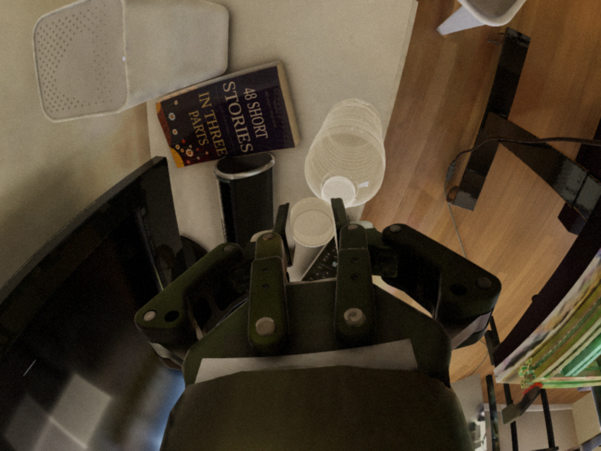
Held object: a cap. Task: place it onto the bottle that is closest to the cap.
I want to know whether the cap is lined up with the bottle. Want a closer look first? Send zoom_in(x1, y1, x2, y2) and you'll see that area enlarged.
zoom_in(240, 160, 370, 290)
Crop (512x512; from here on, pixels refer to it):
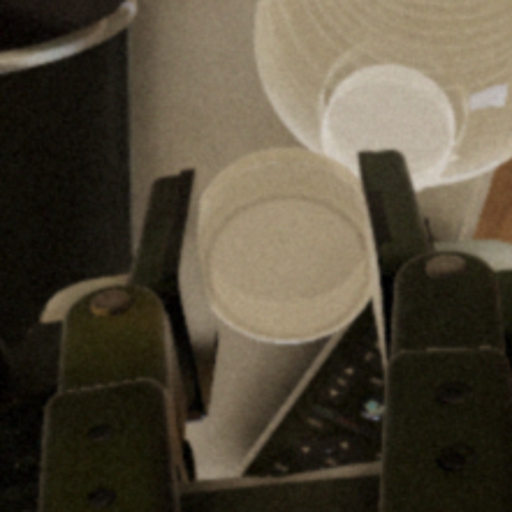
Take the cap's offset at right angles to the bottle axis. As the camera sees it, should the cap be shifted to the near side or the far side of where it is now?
the near side
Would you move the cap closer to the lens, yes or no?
Yes
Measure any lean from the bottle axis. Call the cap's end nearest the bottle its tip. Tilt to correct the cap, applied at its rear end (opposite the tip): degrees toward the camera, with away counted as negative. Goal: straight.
-8.8°
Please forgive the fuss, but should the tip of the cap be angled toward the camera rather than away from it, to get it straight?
Yes
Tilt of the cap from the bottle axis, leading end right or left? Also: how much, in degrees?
left, 9.9°
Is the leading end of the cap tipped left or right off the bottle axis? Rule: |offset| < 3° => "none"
left
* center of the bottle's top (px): (386, 140)
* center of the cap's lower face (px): (286, 231)
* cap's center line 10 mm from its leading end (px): (287, 264)
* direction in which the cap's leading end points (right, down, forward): [0.03, -0.49, 0.87]
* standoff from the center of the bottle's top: 23 mm
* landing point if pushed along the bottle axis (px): (313, 156)
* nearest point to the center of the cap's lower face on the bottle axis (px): (367, 215)
